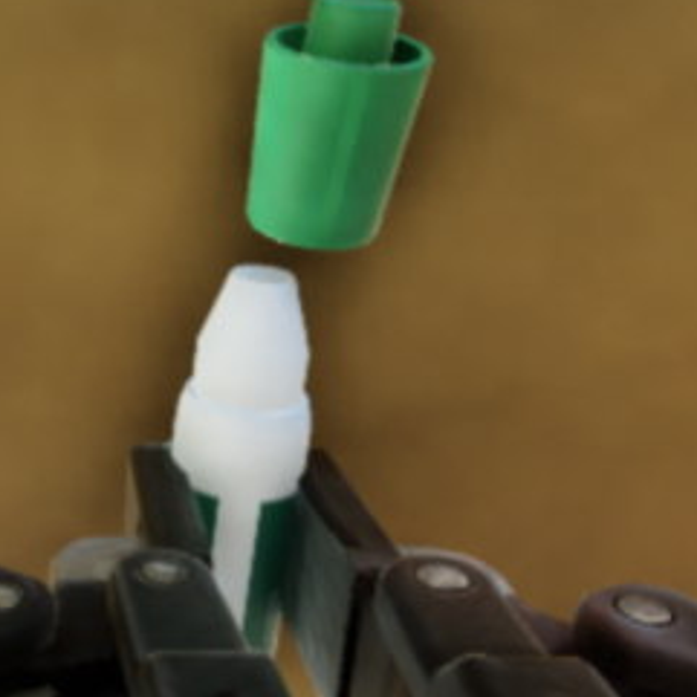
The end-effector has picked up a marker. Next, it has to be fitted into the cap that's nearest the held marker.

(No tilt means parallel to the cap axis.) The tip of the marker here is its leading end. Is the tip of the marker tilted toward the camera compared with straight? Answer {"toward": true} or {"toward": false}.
{"toward": false}
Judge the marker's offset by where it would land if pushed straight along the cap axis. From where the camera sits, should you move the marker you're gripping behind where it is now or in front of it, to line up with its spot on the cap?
Behind
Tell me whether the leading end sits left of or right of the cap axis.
left
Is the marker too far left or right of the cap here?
left
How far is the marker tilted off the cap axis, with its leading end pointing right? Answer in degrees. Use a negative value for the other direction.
-3
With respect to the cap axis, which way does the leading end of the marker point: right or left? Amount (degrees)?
left, 3 degrees
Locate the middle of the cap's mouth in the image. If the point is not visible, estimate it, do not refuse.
[310, 223]
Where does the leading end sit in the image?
[262, 274]
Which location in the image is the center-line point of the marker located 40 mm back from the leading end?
[225, 544]
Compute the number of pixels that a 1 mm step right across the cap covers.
8.1
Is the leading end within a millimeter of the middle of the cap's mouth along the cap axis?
no
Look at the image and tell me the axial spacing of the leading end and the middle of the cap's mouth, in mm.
6.3 mm
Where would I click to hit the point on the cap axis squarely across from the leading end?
[300, 267]
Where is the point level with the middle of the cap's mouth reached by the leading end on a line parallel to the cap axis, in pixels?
[271, 229]
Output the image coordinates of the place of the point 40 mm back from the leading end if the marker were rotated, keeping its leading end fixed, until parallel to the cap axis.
[214, 519]
